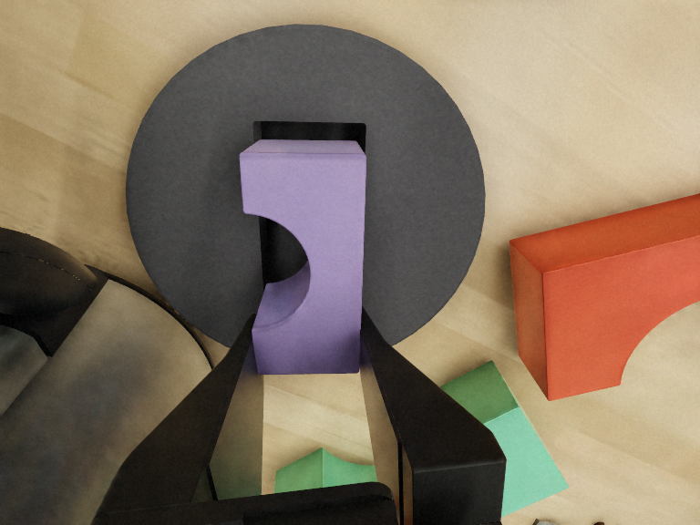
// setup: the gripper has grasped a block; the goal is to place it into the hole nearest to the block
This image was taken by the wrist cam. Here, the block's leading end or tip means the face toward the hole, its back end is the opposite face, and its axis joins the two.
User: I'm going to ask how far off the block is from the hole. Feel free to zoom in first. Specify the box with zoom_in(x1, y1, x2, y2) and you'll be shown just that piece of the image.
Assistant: zoom_in(130, 20, 490, 380)
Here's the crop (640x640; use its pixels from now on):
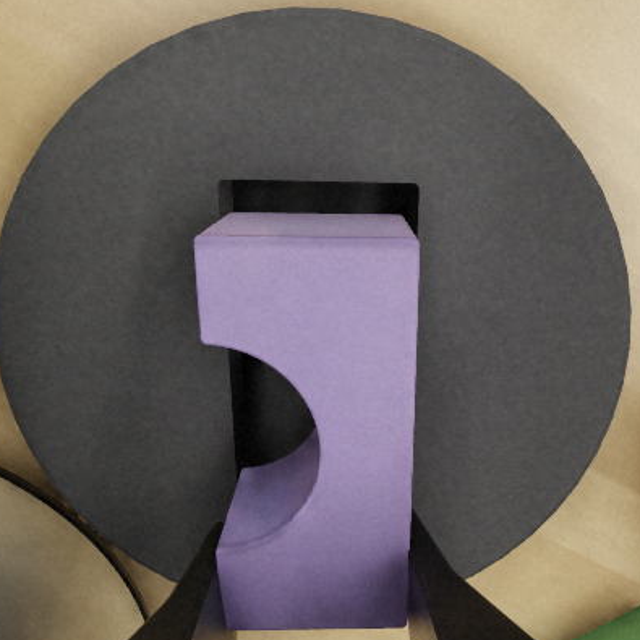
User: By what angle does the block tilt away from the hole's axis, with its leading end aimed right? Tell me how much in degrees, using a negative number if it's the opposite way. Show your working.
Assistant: Leading end at (318, 388)
30 mm back along its center line: (313, 438)
If it were straight, that would be at (315, 449)
The difference has a component of 2.9 px left
At about 5.42 px/mm, that's 2.9 / 5.42 = 0.5 mm
Its back end leans asin(0.5 / 30) = 1° that way, so its leading end points right
Answer: 1
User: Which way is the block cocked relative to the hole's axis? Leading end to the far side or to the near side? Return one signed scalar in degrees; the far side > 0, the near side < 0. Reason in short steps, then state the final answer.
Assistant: If it were straight, the block would be seen about 23° from end-on
It's seen about 18° from end-on
Its back end leans 23 - 18 = 5° to the near side, so its leading end points to the far side
Answer: 5
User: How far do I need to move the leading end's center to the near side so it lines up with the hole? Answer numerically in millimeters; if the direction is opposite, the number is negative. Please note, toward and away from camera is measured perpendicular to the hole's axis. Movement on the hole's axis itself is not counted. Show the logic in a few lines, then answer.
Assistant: Leading end at (318, 388), hole at (321, 365)
Gap along the axis ≈ 4.5 mm
Pushed straight in, it lands at (319, 380)
Its miss has a component of 14.9 px to the far side
Scale that way ≈ 4.14 px/mm
Offset = 14.9 / 4.14 = 3.6 mm
Answer: 3.6
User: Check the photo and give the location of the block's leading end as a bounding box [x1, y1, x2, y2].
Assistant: [226, 211, 404, 537]
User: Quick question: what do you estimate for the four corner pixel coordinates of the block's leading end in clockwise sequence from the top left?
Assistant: (226, 211), (404, 214), (396, 536), (245, 537)
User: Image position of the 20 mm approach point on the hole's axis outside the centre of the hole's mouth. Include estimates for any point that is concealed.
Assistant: (319, 401)
